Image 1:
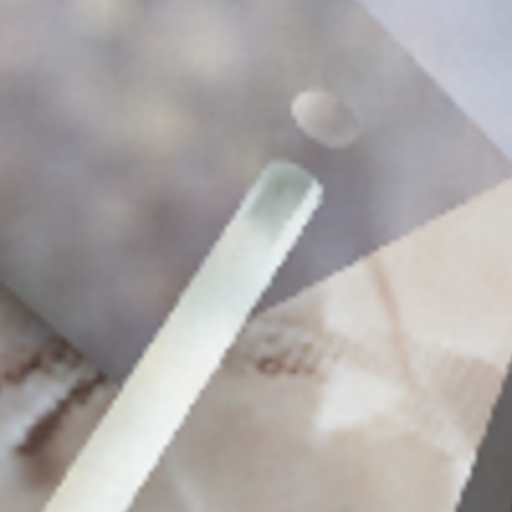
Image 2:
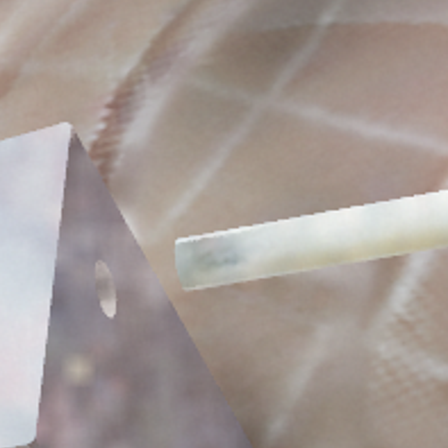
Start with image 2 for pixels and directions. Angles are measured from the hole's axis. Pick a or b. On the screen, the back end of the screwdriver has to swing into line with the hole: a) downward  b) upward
b
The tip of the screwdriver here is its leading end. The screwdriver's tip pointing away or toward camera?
toward
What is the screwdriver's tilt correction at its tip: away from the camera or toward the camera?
The tip needs 5° away from the camera.
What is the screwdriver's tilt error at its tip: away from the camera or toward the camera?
The tip is off by 5° toward the camera.
